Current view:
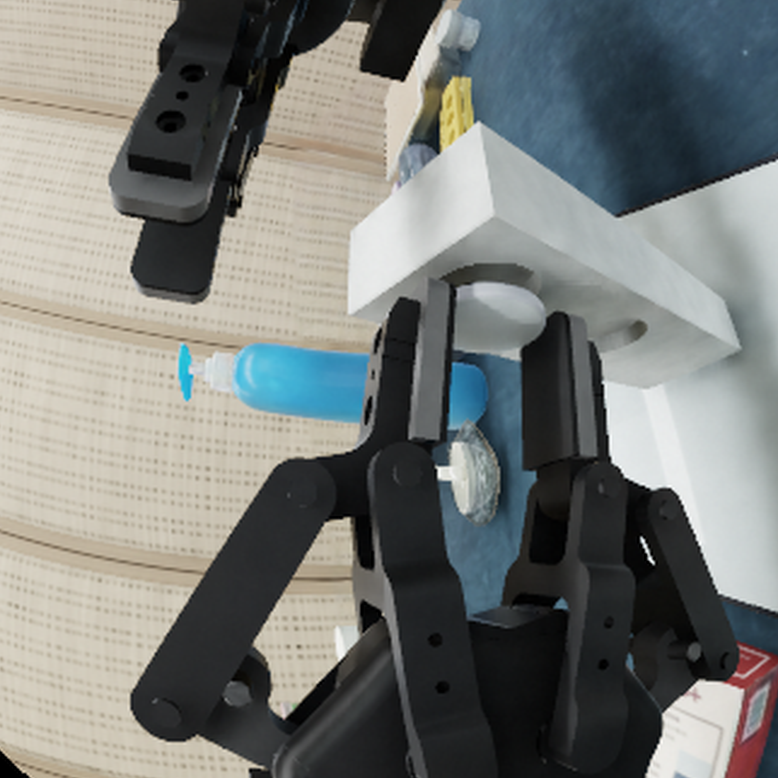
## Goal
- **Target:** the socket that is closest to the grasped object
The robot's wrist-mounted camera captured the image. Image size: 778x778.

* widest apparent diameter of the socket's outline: 115 px
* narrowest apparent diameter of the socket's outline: 54 px
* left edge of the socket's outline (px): [427, 301]
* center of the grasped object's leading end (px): [486, 301]
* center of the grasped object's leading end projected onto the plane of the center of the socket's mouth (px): [484, 290]
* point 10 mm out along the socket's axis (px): [489, 327]
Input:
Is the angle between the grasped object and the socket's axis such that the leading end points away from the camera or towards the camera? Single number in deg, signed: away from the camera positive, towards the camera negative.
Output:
+5
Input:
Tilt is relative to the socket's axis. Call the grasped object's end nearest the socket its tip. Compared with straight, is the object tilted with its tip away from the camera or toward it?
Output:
It's tilted with its tip away from the camera.
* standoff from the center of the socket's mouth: 3.3 mm
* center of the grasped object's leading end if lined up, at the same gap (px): [486, 304]
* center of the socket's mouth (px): [484, 293]
